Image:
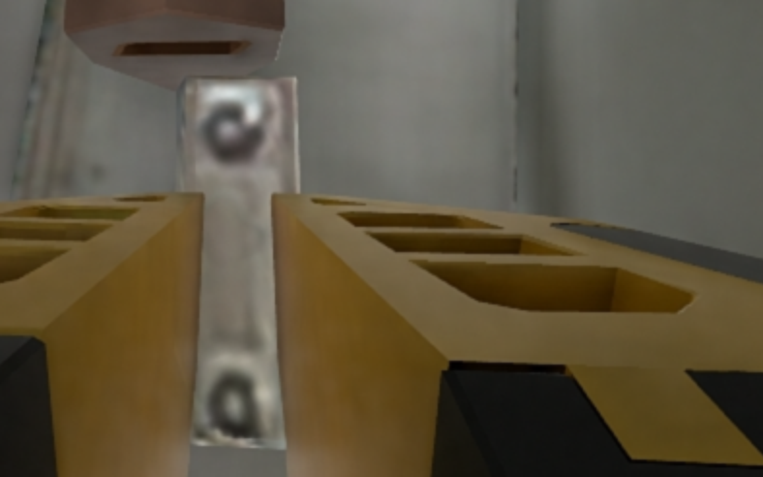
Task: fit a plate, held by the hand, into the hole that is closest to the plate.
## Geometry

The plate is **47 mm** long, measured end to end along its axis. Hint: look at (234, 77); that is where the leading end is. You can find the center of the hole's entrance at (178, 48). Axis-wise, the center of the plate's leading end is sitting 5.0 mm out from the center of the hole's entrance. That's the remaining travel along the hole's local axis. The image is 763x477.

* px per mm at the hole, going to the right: 6.8
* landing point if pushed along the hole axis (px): (234, 42)
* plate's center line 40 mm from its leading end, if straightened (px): (238, 391)
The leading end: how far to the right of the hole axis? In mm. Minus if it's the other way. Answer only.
8.0
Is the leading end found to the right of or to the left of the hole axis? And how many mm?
right, 8.0 mm
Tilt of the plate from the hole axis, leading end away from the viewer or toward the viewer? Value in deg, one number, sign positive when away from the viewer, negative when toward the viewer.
1
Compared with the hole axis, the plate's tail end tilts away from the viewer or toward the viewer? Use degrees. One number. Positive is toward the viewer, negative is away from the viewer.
1
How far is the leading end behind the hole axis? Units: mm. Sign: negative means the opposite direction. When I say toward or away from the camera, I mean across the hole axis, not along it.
-3.5
